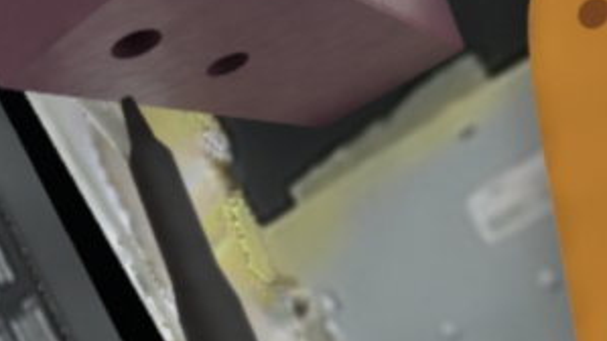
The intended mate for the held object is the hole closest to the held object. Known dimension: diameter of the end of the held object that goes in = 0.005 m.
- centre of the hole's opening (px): (136, 44)
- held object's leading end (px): (126, 99)
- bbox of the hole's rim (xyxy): [110, 29, 162, 58]
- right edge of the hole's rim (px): (162, 34)
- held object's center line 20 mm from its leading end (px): (195, 274)
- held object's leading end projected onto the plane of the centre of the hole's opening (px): (109, 55)
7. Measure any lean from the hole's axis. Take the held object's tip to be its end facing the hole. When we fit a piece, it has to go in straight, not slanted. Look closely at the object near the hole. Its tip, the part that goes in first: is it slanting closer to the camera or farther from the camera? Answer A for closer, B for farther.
B
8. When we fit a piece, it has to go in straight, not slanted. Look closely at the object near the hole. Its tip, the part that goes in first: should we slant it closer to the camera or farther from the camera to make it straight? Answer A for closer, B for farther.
A
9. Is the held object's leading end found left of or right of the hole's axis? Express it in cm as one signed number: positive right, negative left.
-0.30
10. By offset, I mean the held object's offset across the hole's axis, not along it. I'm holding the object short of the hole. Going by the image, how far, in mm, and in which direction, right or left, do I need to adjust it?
3.0 mm, right
